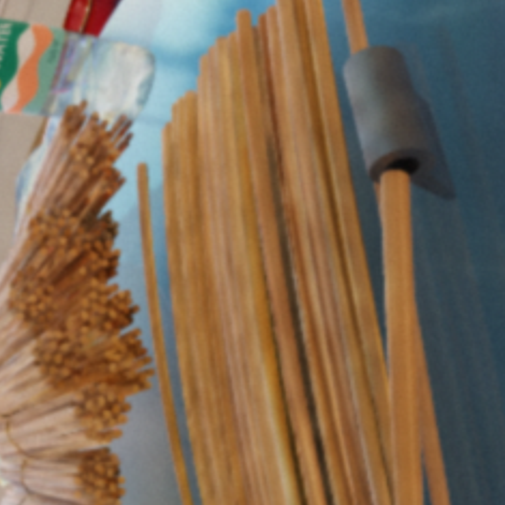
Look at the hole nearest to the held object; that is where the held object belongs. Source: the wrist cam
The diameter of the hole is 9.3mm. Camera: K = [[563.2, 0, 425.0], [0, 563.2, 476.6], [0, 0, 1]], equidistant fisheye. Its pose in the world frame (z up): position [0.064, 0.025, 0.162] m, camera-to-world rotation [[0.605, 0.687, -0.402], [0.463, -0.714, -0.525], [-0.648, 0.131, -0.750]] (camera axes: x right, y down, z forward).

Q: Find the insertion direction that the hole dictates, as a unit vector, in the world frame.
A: [-0.82, 0.58, 0.00]

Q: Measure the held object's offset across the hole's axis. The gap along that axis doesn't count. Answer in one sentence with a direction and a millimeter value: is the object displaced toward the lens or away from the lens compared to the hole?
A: It is displaced 2.7 mm toward the lens.

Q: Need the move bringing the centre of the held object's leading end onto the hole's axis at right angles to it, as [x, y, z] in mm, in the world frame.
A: [0.2, 0.3, -3.6]

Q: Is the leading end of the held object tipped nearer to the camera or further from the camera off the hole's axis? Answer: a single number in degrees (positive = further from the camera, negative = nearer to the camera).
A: -5.1

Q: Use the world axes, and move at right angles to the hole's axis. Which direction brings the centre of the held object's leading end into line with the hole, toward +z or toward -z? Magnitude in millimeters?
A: -z, 3.6 mm

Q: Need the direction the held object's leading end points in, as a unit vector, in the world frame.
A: [-0.68, 0.73, -0.04]

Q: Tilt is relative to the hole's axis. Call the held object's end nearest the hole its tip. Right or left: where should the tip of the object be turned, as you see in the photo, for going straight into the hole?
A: left

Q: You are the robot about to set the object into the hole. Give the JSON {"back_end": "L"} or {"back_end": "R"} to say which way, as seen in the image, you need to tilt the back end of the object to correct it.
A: {"back_end": "R"}

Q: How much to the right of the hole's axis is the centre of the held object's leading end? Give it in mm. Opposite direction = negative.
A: -2.4
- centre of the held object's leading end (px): (394, 175)
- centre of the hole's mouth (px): (402, 167)
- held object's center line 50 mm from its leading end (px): (402, 365)
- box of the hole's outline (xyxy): [385, 157, 420, 177]
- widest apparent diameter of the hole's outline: 36 px
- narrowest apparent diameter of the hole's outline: 18 px
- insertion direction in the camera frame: [-0.23, -0.97, 0.03]
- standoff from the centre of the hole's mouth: 3.4 mm
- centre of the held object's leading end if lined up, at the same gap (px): (405, 178)
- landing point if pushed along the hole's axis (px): (392, 165)
